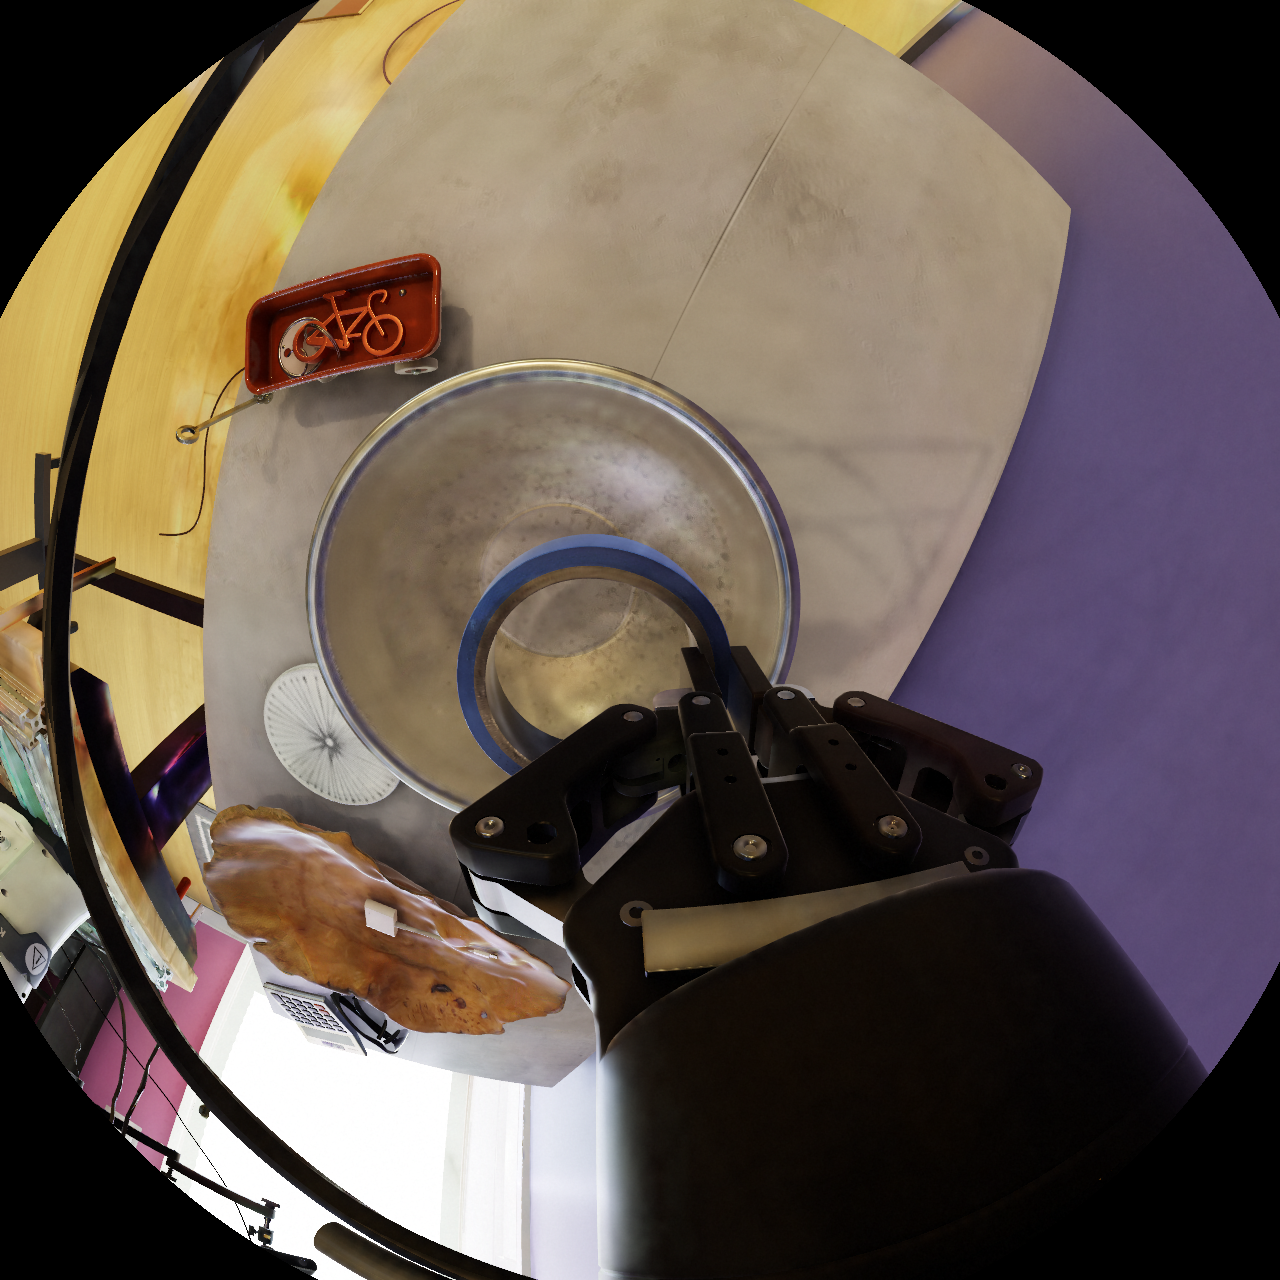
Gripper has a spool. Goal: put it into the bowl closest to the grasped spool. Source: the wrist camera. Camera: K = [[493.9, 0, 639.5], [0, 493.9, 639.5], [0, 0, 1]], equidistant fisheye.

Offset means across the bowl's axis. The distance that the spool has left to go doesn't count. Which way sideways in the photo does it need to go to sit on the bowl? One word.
left
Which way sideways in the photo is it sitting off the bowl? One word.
right
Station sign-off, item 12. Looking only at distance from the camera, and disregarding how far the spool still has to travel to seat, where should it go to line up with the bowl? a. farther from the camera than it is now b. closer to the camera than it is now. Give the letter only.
b
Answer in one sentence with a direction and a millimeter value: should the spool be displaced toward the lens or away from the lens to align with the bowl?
It should be displaced 7.6 mm toward the lens.
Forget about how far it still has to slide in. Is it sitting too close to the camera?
No
